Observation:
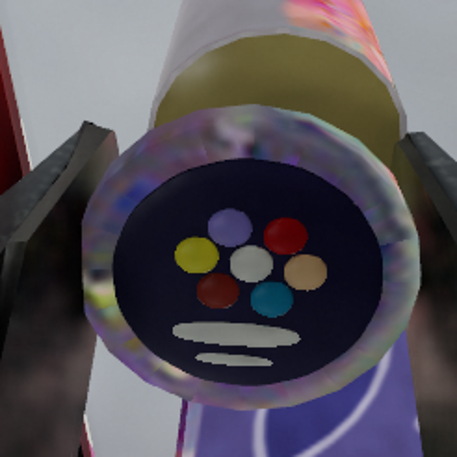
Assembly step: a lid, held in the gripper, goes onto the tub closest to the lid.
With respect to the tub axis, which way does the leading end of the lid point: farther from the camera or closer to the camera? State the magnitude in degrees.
Farther, 4 deg
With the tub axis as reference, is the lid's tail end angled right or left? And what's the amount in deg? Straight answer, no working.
0 deg
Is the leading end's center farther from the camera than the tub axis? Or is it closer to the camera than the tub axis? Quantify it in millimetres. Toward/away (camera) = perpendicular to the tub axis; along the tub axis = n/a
Farther, 1.8 mm
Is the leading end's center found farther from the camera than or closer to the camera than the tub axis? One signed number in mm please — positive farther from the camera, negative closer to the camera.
1.8
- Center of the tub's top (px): (276, 146)
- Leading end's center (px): (247, 254)
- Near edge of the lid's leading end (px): (244, 103)
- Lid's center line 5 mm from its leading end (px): (247, 276)
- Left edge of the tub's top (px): (192, 147)
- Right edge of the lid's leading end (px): (416, 252)
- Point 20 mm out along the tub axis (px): (280, 221)
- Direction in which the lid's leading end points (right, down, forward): [0.02, -0.36, 0.93]
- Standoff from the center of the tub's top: 25.0 mm
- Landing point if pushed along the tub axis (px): (248, 155)
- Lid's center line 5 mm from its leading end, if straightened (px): (247, 278)
